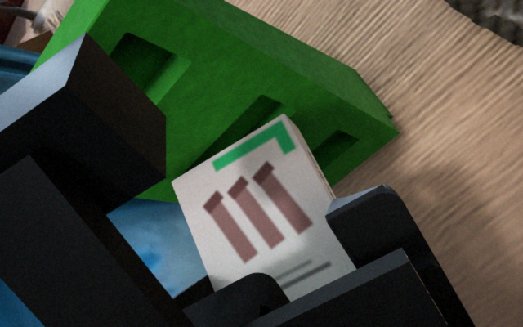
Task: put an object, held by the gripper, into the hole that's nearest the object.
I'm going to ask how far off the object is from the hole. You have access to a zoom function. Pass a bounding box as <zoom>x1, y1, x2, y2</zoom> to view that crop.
<zoom>100, 17, 410, 327</zoom>
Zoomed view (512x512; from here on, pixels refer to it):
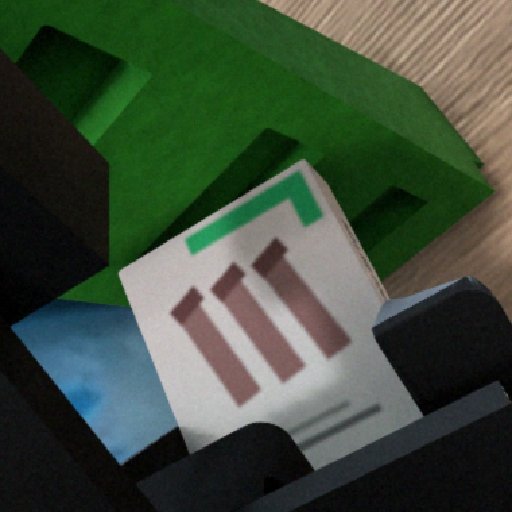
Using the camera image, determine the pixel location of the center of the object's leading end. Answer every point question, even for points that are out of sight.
[223, 225]
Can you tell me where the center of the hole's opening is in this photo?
[220, 216]
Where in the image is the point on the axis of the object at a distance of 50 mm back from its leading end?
[292, 371]
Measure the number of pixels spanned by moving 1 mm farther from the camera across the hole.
1.7
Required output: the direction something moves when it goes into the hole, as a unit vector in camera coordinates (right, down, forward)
[-0.39, -0.78, 0.49]
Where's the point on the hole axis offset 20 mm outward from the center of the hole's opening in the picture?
[244, 267]
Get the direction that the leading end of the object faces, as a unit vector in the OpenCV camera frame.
[-0.42, -0.85, 0.33]
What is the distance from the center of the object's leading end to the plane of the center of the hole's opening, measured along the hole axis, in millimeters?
3.7 mm
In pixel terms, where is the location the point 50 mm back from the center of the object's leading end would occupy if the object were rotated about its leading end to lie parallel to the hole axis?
[289, 364]
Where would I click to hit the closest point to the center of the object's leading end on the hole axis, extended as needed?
[224, 225]
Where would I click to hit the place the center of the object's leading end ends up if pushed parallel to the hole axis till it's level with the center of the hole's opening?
[219, 216]
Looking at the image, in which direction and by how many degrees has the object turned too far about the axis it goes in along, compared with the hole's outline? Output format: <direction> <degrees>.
clockwise 17
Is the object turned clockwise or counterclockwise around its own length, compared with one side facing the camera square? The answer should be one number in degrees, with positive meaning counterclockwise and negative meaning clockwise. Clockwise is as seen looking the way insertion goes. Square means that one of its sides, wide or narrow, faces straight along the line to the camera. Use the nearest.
15
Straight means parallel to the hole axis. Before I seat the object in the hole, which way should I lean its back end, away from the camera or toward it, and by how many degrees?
Toward the camera, by 10 degrees.
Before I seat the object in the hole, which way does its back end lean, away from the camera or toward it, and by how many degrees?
Away from the camera, by 10 degrees.
